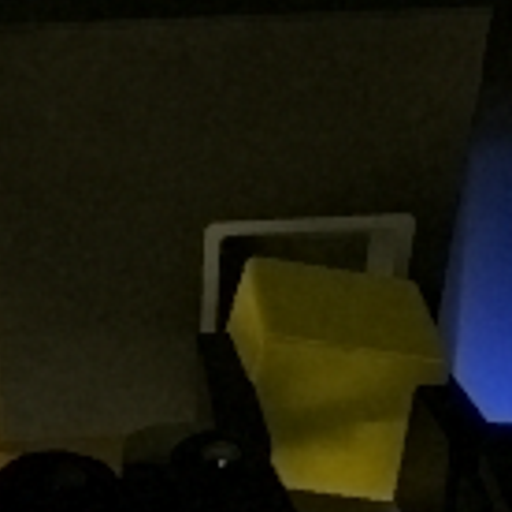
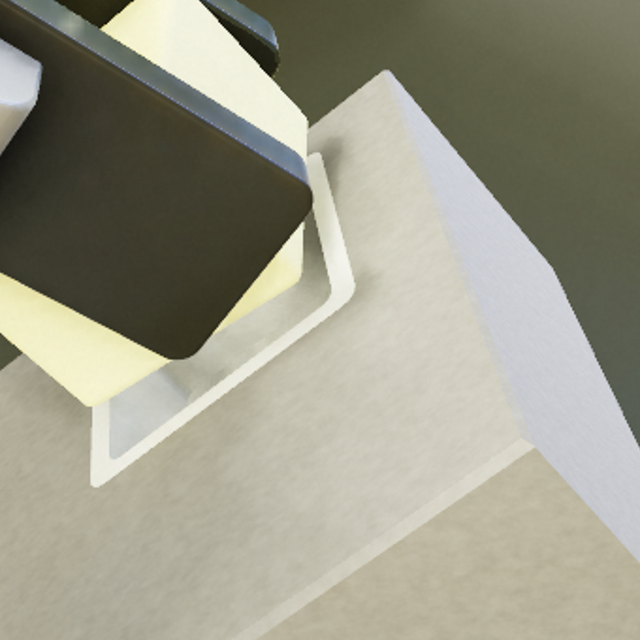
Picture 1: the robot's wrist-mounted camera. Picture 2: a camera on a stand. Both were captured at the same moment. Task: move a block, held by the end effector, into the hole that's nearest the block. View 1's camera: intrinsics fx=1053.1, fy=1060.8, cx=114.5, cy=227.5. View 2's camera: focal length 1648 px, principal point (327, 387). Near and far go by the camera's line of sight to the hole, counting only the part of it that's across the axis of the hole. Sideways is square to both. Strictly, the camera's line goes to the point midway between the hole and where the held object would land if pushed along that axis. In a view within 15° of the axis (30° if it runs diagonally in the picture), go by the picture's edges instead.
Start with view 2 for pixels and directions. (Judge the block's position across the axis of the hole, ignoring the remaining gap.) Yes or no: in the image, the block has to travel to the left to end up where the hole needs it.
Yes
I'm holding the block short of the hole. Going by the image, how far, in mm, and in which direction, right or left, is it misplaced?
2.9 mm, right
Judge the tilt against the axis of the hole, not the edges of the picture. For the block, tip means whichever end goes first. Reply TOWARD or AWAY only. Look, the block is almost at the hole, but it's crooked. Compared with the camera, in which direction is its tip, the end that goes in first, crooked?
AWAY
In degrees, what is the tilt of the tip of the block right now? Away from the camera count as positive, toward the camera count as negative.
+3°
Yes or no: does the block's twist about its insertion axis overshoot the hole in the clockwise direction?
Yes
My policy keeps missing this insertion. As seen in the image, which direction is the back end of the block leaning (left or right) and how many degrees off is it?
Left, 2 degrees
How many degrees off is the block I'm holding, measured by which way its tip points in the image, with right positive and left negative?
2°
